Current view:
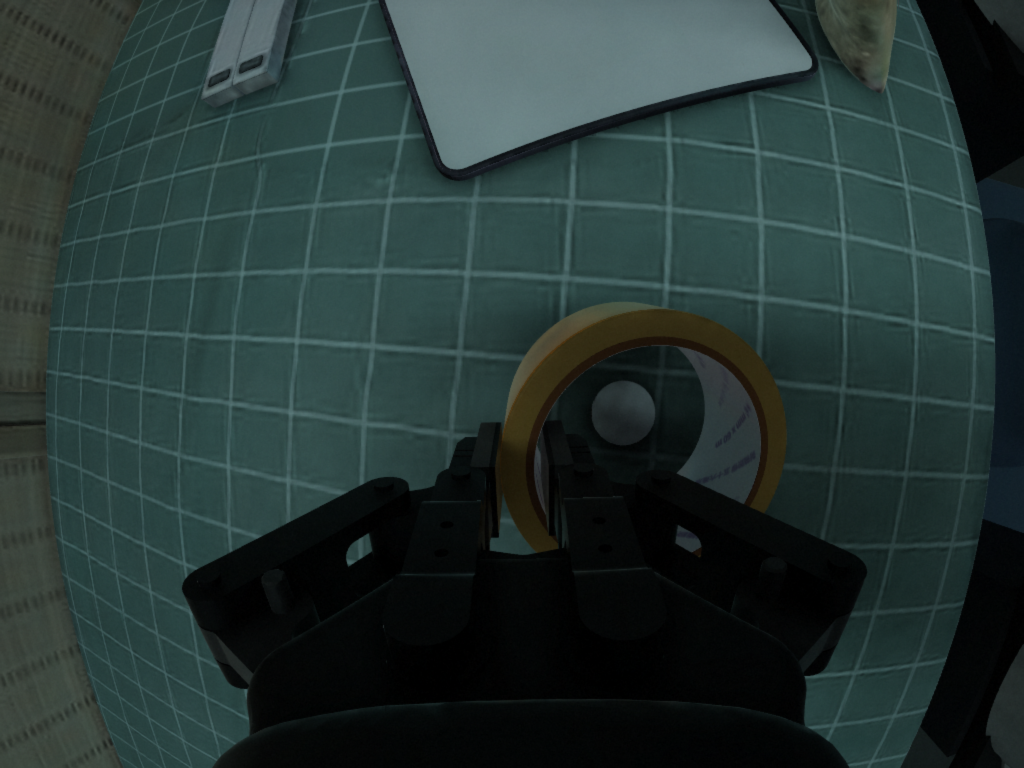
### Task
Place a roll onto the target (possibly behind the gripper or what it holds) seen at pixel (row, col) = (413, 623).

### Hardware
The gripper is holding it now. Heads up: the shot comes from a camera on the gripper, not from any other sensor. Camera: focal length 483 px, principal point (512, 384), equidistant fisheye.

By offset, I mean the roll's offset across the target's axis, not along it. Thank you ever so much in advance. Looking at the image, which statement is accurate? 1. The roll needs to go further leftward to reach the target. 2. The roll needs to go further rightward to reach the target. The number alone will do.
2
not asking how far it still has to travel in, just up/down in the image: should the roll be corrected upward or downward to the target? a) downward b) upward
b
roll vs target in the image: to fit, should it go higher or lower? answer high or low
high
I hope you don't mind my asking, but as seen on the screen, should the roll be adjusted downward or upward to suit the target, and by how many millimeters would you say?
Upward, 1.1 mm
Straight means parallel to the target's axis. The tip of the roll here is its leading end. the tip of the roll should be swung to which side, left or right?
right
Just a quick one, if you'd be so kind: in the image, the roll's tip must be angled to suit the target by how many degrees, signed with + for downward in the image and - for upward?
+13°
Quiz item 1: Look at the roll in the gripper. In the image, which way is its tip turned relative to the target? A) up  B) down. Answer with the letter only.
A
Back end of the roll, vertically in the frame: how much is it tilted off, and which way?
13°, down
